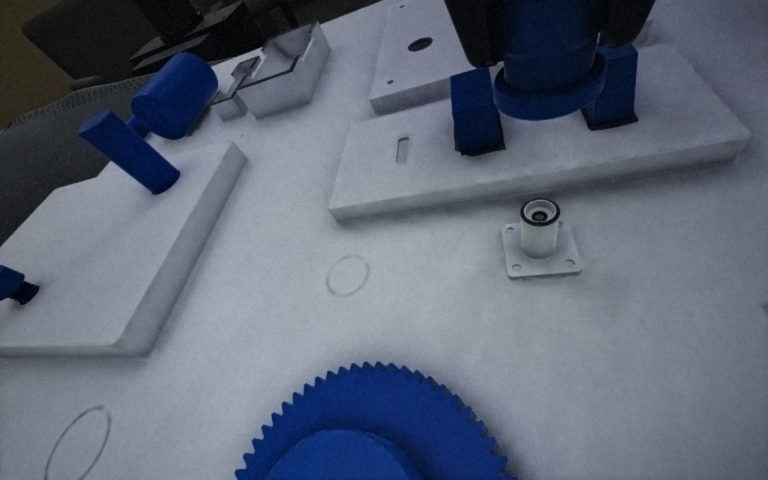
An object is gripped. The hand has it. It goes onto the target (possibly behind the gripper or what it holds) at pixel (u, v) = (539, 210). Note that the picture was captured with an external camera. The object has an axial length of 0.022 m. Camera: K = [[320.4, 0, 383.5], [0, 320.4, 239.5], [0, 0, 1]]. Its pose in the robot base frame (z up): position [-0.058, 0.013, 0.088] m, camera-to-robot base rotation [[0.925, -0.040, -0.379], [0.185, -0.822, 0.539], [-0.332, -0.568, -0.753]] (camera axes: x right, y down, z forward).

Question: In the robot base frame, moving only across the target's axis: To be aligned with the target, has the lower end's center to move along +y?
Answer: yes

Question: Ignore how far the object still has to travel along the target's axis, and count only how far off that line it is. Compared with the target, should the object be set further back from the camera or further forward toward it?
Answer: Further back

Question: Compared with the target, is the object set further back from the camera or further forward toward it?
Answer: Further forward

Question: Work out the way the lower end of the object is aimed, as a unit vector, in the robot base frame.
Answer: [0.00, -0.03, -1.00]

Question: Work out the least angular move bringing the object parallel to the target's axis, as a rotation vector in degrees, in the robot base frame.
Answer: [2, 0, 0]

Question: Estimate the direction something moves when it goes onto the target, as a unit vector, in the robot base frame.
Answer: [0.00, 0.00, -1.00]

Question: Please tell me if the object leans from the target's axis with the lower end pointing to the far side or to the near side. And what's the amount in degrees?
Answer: 2° to the near side

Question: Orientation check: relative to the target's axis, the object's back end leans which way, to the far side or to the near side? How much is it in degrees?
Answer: 2° to the far side

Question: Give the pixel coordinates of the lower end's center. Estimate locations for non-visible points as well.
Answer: (545, 92)

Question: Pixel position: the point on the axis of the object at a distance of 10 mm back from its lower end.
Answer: (548, 20)

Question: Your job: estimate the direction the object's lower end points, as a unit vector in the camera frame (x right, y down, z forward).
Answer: [0.33, 0.59, 0.74]

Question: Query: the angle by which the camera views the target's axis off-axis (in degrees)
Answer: 39

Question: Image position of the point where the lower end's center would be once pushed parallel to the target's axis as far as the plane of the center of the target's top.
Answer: (538, 224)
